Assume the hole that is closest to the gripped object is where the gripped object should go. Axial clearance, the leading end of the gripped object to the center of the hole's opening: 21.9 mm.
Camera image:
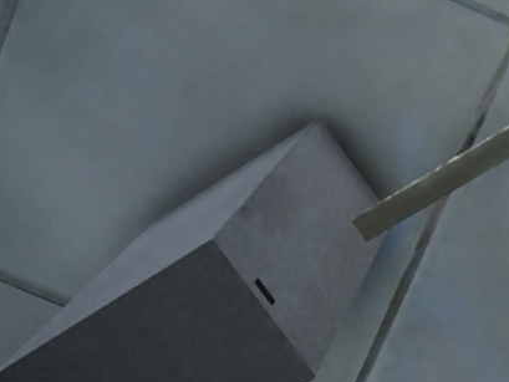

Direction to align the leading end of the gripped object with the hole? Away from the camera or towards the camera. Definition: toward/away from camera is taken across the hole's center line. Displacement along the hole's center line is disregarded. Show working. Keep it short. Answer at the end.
Leading end at (359, 229), hole at (264, 291)
Gap along the axis ≈ 21.9 mm
Pushed straight in, it lands at (258, 292)
Its miss has a component of 5.8 px towards the camera
Scale that way ≈ 3.01 px/mm
Offset = 5.8 / 3.01 = 1.9 mm
Answer: away

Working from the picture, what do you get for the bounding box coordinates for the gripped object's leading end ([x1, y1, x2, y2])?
[351, 217, 368, 242]

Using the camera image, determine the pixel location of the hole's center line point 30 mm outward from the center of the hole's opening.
(402, 206)

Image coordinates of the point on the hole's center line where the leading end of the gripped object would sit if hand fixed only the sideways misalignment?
(365, 229)
